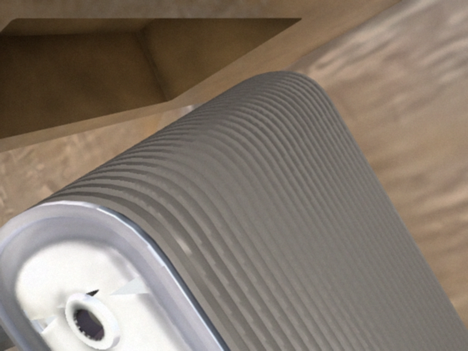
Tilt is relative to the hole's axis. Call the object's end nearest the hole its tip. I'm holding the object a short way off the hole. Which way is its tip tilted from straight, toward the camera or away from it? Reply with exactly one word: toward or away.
toward

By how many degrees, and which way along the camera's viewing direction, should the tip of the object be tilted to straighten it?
5° away from the camera

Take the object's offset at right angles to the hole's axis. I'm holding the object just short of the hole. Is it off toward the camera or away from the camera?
It's off away from the camera.

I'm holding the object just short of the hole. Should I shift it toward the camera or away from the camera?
I should shift it toward the camera.

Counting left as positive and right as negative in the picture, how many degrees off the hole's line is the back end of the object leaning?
-8°

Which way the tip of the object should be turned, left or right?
It should be turned to the right.

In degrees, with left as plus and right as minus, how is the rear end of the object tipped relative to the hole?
-8°
